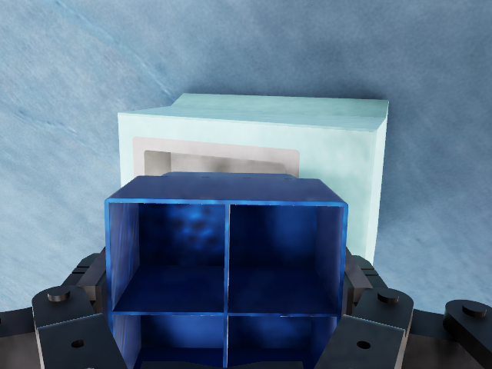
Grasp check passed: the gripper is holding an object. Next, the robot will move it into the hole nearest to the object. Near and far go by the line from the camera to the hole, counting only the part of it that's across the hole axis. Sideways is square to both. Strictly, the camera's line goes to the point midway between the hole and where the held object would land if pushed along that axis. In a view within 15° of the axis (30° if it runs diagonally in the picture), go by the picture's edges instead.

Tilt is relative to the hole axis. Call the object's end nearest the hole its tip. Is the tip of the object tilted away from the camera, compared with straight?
Yes
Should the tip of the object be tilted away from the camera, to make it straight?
No
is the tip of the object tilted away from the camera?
yes
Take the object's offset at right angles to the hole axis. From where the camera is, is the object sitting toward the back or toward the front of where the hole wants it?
front
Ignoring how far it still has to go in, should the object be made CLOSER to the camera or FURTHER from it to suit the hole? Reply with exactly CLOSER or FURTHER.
FURTHER
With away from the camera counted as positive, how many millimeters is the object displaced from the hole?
-11 mm
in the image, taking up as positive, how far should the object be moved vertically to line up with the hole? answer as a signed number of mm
+10 mm
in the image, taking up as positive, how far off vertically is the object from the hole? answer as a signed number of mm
-10 mm
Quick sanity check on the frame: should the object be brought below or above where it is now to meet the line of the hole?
Above
